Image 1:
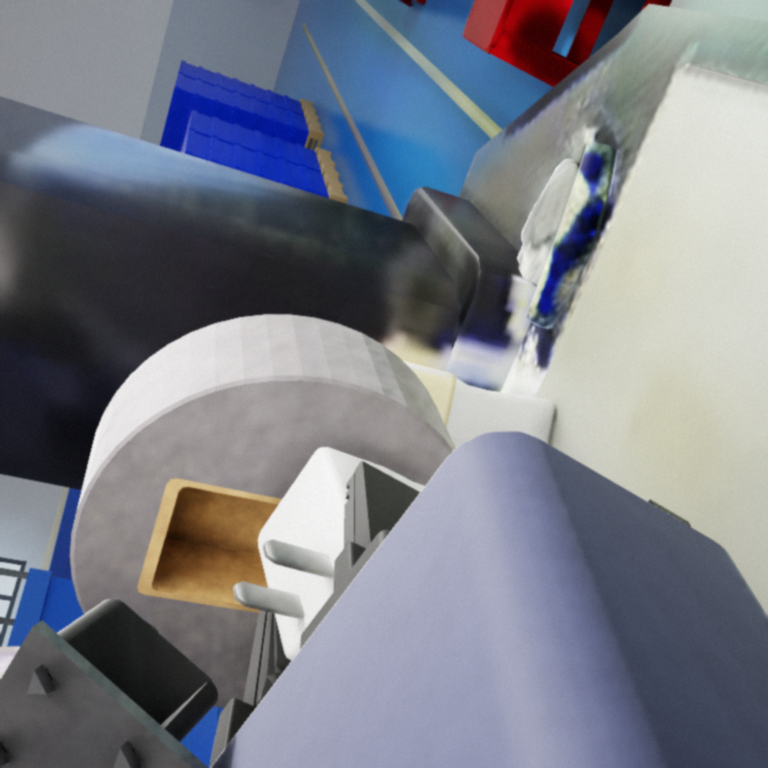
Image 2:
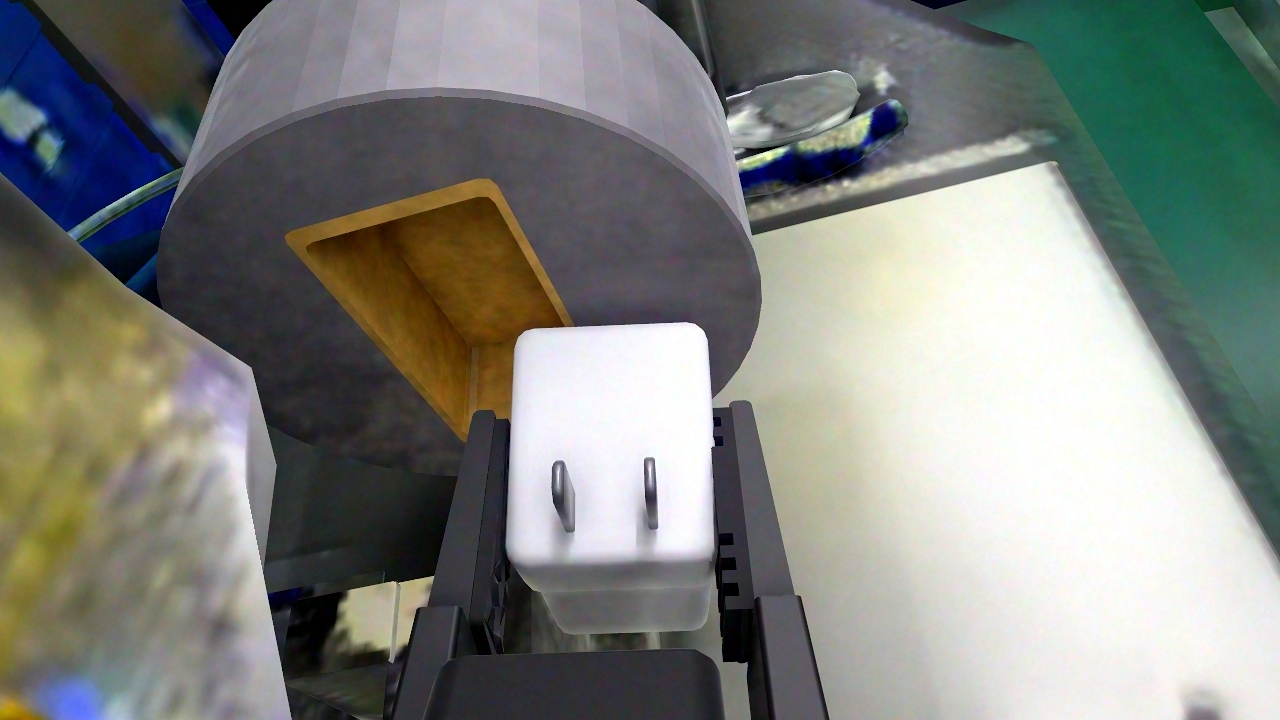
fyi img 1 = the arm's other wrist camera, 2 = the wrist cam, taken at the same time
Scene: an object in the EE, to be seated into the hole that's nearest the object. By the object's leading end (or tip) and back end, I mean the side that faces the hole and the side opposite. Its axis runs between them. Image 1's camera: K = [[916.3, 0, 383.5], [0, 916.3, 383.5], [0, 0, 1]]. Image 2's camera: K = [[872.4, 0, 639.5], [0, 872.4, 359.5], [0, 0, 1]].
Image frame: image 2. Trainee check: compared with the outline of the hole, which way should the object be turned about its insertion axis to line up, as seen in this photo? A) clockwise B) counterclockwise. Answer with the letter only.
B

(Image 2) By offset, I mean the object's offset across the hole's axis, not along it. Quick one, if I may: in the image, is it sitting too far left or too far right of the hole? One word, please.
right

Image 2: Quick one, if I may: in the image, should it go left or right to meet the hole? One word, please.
left

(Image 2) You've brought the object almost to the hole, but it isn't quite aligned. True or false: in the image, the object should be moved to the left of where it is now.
True

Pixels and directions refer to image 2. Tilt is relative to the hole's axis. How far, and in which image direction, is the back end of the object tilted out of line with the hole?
2° to the left

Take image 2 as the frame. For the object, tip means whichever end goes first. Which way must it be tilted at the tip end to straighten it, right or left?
left

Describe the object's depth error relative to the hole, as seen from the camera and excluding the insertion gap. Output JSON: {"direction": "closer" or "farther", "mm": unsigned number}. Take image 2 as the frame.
{"direction": "farther", "mm": 12.8}

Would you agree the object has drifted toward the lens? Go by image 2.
No

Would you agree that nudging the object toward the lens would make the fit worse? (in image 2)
No

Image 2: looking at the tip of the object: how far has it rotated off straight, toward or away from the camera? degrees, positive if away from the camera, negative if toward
-11°

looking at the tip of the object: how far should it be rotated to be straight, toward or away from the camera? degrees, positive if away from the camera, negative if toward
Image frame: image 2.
+11°
